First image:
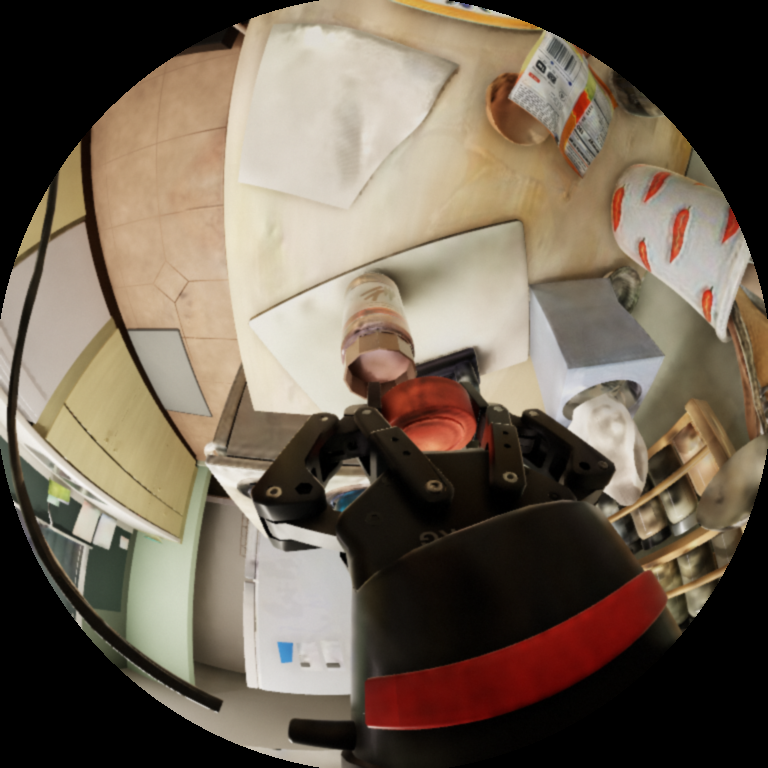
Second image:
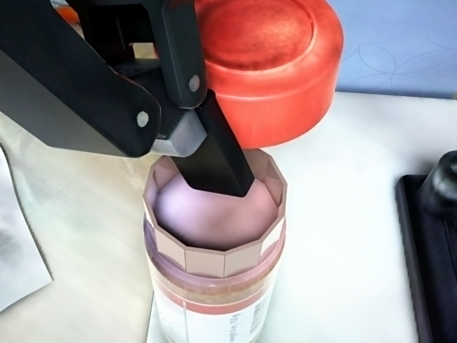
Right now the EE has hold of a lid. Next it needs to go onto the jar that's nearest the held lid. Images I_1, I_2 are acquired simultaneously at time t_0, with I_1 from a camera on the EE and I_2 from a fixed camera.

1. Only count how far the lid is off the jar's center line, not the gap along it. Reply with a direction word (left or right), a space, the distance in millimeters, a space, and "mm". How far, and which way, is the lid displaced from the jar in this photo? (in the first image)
right 23 mm
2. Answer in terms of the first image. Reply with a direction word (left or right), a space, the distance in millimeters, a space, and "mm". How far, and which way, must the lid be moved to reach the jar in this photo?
left 23 mm
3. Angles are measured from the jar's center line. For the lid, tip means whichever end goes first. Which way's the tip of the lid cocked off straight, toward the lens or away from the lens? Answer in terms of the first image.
Away
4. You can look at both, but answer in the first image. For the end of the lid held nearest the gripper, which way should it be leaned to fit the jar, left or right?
right
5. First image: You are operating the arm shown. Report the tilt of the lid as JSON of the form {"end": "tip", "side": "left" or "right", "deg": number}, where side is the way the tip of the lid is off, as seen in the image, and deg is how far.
{"end": "tip", "side": "right", "deg": 1.6}
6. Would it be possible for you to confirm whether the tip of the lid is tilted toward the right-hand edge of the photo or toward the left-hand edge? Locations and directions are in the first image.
It is tilted toward the right-hand edge.
